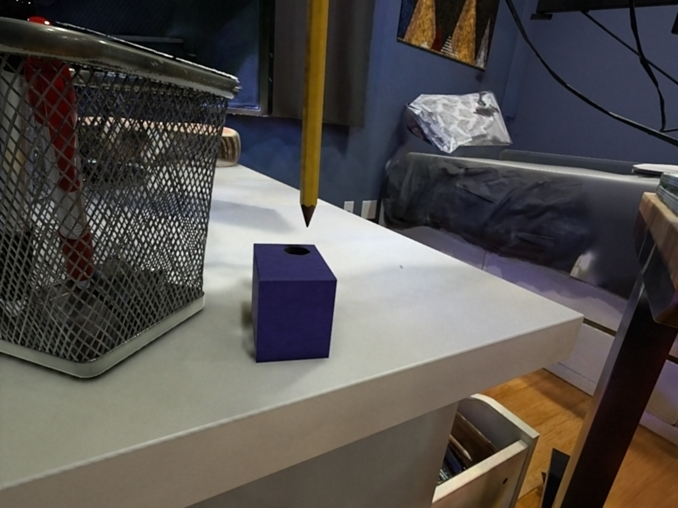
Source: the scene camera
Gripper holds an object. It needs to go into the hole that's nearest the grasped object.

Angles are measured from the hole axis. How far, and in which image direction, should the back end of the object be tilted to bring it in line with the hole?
2° to the right
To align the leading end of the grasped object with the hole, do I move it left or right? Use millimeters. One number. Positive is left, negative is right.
+4.0
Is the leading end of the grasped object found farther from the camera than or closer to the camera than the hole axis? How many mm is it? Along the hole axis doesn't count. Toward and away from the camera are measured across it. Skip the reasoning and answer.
0.3 mm closer
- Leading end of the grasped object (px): [307, 227]
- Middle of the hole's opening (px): [297, 250]
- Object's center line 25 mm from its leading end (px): [309, 174]
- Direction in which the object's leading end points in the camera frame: [-0.08, 0.94, 0.34]
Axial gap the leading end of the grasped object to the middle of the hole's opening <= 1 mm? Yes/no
No
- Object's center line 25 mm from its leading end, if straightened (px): [311, 174]
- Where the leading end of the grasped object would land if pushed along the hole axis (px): [305, 251]
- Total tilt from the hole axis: 2 deg
